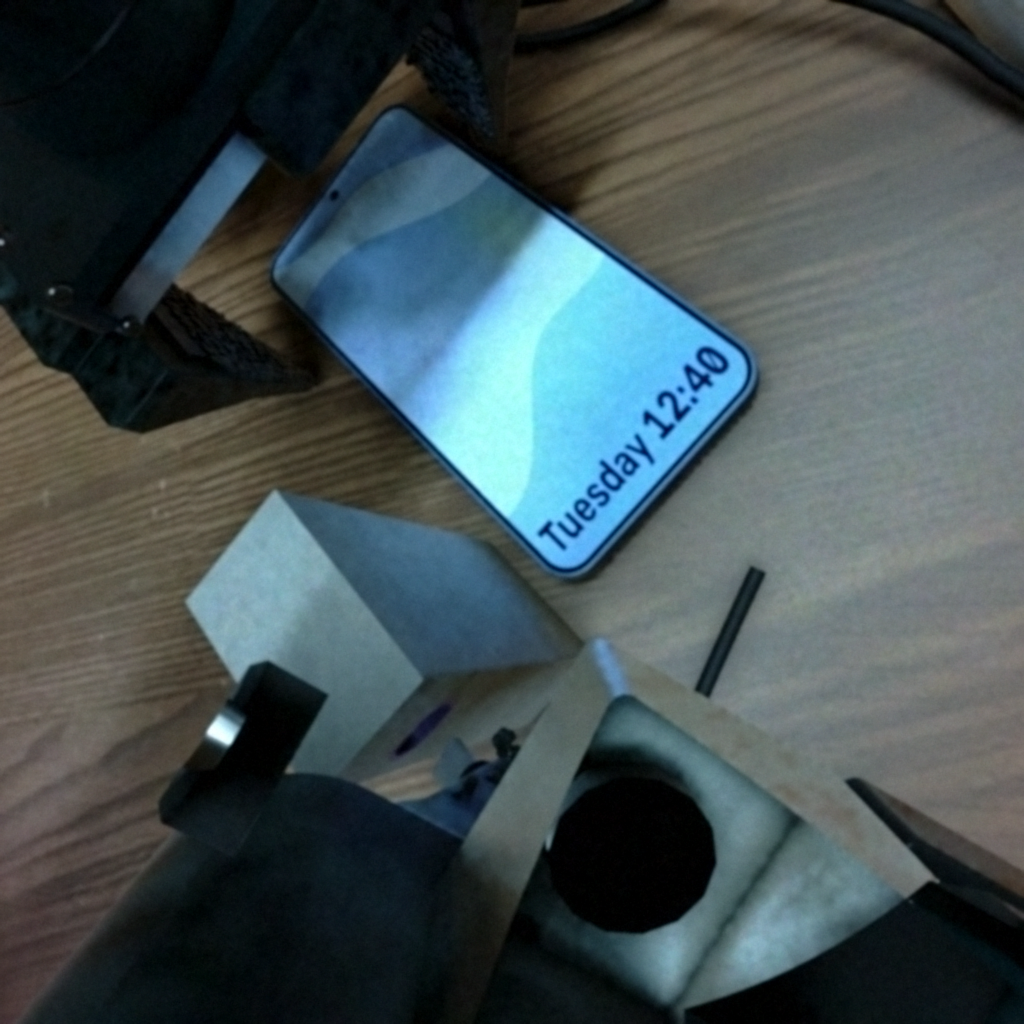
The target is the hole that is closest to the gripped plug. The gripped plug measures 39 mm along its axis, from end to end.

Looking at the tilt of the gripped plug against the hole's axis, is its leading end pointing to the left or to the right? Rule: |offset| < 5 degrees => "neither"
neither
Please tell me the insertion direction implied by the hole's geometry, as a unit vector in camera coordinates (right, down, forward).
[-0.64, -0.66, 0.39]
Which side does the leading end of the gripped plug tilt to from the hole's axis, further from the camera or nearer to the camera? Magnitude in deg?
Further, 25 degrees
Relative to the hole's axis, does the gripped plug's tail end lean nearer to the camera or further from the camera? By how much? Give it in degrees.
Nearer, 25 degrees
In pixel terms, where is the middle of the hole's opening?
(423, 730)
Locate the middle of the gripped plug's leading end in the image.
(445, 756)
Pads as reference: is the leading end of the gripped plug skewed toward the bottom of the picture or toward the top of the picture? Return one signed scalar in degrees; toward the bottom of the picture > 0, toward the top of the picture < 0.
0
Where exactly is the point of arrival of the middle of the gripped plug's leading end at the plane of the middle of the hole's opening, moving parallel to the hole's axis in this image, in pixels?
(425, 729)
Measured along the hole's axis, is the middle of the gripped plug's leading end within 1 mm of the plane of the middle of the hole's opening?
No
